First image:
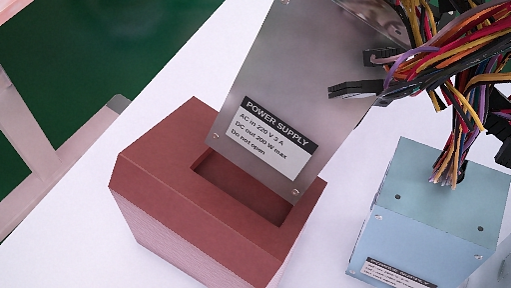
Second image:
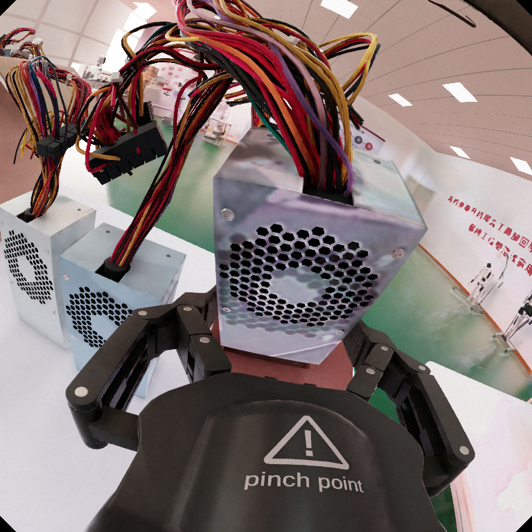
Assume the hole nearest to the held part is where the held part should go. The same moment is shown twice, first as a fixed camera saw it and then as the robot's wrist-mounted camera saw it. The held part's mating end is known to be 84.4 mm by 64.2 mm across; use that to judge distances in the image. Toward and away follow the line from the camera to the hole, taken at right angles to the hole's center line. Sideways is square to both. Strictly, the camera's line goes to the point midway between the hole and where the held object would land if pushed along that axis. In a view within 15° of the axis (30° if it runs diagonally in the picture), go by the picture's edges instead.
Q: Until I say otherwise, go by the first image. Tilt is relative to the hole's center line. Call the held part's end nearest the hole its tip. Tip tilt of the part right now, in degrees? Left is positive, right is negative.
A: +2°

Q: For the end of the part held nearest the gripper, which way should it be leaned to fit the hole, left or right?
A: left

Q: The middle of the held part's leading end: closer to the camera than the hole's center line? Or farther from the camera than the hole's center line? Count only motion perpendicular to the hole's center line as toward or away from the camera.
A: Farther

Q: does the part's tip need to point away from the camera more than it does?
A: no

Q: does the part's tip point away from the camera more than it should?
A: yes

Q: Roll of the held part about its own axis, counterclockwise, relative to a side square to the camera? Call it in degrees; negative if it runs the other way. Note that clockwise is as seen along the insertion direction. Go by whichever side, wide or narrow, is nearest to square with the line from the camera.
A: -4
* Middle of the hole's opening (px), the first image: [250, 176]
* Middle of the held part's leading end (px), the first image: [266, 151]
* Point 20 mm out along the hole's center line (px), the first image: [260, 159]
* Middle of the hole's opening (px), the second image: [272, 329]
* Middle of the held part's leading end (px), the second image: [276, 323]
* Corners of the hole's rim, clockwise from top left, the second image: [238, 291], [316, 310], [309, 369], [221, 349]
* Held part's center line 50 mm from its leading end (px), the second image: [286, 291]
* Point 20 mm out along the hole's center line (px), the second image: [276, 321]
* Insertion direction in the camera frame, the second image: [-0.15, 0.57, 0.81]
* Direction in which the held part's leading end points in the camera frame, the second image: [-0.12, 0.64, 0.76]
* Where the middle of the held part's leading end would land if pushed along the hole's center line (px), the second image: [271, 333]
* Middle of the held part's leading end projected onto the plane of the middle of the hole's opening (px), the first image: [253, 174]
